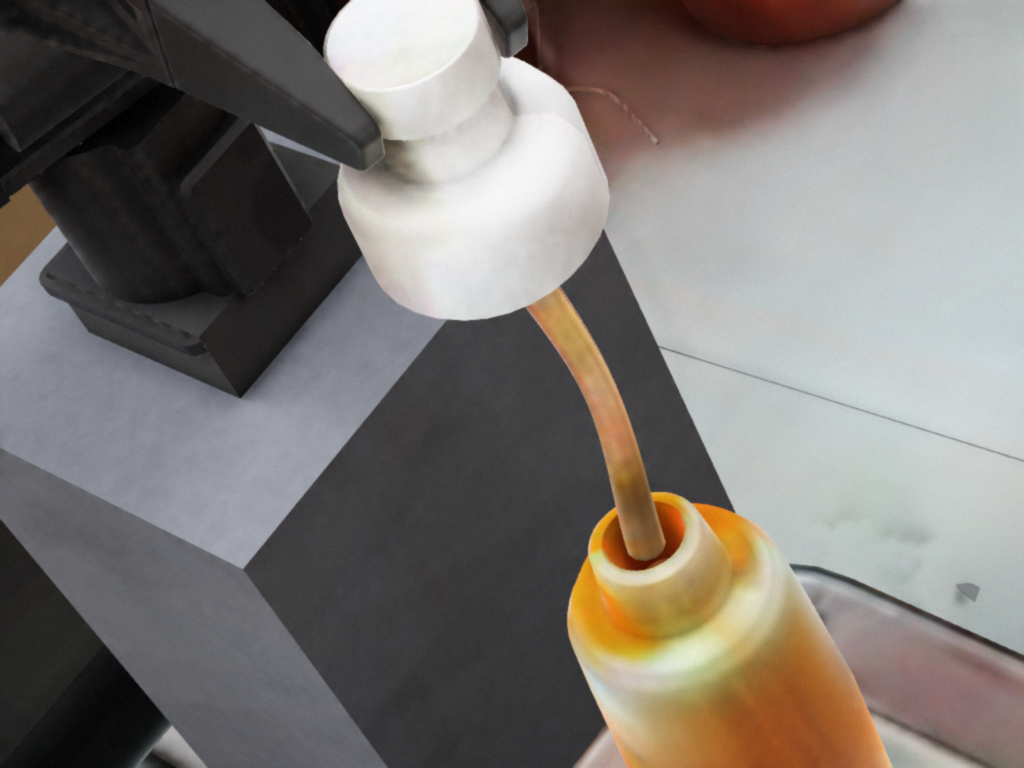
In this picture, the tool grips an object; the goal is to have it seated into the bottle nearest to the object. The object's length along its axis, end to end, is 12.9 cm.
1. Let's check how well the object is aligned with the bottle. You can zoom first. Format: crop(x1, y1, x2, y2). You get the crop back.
crop(530, 440, 750, 660)
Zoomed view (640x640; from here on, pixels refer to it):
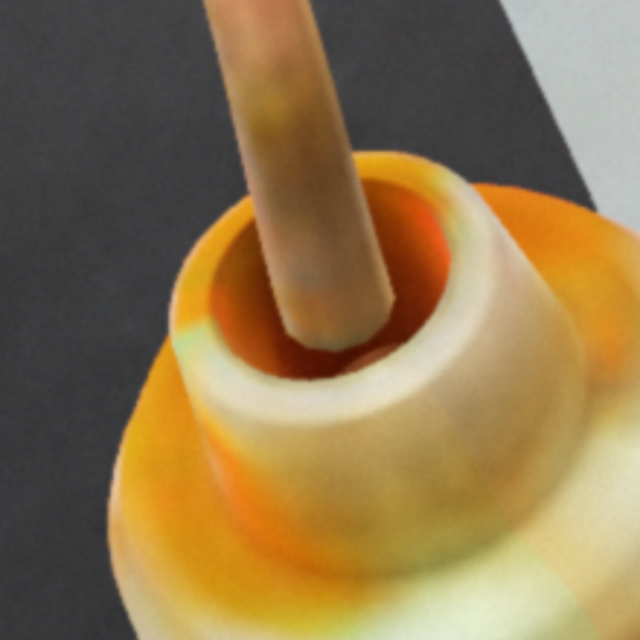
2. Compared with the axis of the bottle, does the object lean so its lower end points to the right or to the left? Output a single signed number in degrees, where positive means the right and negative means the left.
-2
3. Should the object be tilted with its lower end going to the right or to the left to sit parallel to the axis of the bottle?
right
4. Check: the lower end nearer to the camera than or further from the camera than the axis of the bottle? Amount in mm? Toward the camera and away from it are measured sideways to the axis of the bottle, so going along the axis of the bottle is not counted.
2.6 mm nearer
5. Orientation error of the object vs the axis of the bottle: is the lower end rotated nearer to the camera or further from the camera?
further
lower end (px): [340, 311]
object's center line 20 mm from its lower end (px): [257, 125]
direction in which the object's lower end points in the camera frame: [0.28, 0.59, 0.76]
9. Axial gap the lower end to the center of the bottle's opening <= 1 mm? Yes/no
yes
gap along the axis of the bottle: 0.2 mm
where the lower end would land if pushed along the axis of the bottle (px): [341, 313]
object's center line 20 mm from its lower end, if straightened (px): [238, 113]
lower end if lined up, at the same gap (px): [330, 279]
